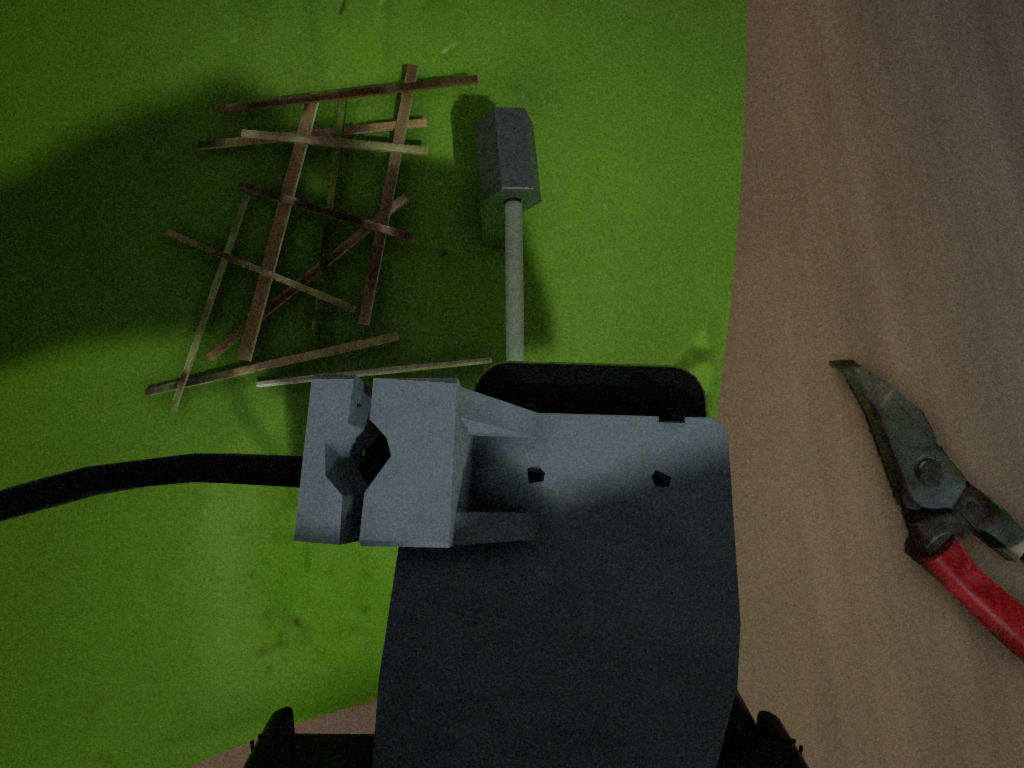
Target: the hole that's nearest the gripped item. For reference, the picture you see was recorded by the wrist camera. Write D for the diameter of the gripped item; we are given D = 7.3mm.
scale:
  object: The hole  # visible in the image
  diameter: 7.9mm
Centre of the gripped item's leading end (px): [513, 205]
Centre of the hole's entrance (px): [512, 201]
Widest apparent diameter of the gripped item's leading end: 17 px
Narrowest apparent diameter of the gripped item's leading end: 9 px
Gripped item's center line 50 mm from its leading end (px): [514, 315]
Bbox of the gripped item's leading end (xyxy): [505, 200, 522, 209]
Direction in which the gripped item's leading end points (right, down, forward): [-0.01, -0.98, 0.22]
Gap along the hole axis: 5.7 mm
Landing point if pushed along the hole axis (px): [512, 192]

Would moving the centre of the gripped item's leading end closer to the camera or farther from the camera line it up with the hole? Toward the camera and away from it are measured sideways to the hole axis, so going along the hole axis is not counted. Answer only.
Farther

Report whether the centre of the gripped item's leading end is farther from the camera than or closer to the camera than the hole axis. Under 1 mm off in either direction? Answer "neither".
Closer

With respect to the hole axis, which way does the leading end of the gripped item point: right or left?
Right

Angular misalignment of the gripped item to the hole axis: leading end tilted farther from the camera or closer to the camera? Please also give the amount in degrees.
Farther, 5°

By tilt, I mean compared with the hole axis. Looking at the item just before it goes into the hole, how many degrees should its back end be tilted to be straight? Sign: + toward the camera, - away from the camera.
-5°

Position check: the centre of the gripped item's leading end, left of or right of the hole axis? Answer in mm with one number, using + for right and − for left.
0.4
